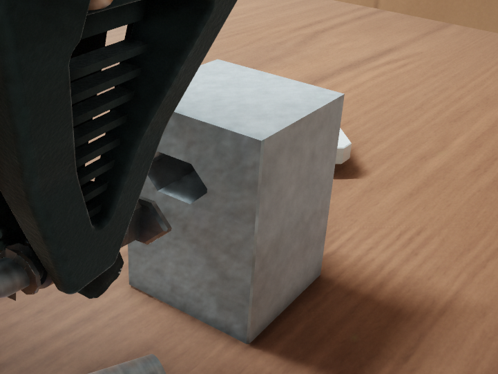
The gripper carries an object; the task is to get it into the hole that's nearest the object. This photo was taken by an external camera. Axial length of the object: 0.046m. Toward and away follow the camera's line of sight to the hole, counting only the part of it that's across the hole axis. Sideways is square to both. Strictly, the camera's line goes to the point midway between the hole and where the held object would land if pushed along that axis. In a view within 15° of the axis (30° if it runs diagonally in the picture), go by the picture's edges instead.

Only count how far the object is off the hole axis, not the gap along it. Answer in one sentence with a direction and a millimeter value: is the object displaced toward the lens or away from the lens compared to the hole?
It is displaced 4.5 mm toward the lens.
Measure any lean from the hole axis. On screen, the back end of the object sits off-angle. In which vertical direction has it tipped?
Up
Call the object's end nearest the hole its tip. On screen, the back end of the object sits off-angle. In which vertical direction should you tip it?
Down
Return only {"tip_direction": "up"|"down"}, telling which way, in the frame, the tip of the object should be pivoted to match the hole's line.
{"tip_direction": "up"}
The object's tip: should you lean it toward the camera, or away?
toward
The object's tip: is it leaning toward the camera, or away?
away
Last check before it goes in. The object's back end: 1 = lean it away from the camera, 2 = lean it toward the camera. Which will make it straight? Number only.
1
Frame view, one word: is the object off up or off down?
down
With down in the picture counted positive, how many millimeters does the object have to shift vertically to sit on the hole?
-3.6 mm
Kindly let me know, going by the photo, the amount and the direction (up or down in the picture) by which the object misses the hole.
Down, 3.6 mm
